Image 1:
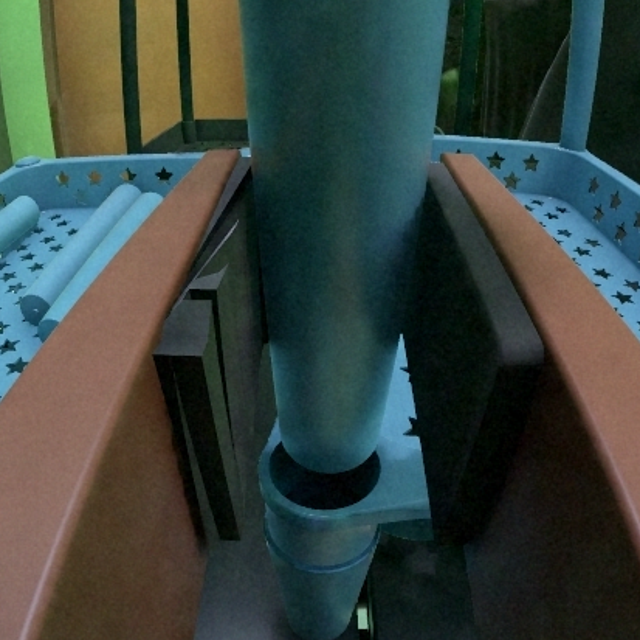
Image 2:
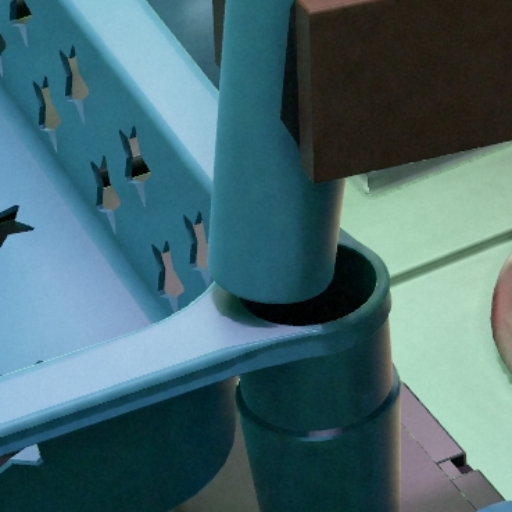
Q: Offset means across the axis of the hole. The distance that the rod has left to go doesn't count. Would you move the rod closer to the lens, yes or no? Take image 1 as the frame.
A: Yes
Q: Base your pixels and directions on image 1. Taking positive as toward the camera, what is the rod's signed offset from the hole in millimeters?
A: -5.1 mm
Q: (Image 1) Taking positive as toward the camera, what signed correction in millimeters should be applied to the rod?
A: +5.1 mm
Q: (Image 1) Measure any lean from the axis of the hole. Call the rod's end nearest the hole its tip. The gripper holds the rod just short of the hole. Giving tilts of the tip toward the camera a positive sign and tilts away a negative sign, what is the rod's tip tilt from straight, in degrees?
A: -11°
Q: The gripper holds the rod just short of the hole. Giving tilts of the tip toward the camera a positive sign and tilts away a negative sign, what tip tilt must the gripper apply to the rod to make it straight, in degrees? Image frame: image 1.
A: +11°
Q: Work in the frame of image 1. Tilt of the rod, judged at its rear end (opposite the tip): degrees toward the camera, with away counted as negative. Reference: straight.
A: 11°
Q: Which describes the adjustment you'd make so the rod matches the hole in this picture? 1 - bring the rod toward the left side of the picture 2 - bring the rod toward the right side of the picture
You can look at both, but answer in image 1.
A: 1
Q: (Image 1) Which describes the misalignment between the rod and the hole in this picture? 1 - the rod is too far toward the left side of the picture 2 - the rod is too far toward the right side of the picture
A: 2
